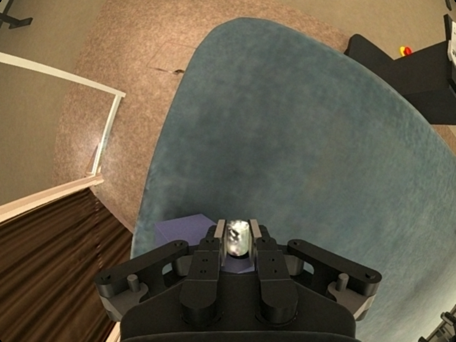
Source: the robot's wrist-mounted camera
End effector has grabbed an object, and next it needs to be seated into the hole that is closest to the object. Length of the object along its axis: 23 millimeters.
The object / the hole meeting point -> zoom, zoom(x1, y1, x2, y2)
zoom(170, 190, 270, 290)
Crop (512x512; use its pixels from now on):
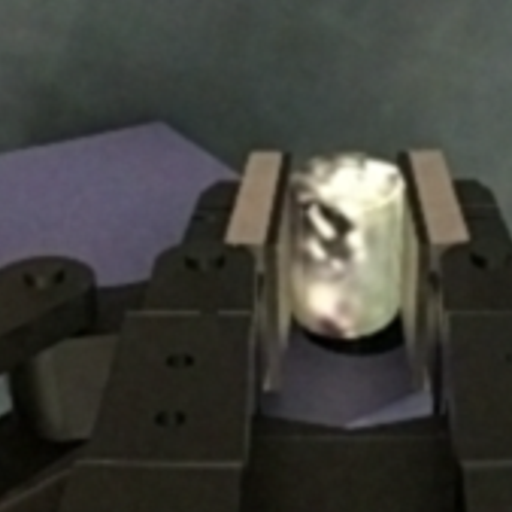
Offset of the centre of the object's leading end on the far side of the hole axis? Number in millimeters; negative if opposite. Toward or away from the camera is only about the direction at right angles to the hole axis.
-0.9
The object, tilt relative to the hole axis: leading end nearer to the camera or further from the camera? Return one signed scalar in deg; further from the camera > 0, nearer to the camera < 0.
5.5
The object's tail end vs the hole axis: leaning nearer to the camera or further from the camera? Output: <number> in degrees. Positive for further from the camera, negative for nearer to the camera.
-5.5
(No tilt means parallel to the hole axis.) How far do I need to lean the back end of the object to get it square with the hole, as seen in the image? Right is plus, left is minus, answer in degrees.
3.6°
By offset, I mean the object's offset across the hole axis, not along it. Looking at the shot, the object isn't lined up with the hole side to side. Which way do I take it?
Right
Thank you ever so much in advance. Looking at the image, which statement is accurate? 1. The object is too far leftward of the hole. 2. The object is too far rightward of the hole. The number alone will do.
1
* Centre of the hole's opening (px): (357, 322)
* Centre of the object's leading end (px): (345, 304)
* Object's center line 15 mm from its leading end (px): (346, 225)
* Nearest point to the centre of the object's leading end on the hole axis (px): (359, 302)
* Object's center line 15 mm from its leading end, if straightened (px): (353, 220)
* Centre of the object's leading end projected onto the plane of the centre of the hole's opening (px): (343, 324)
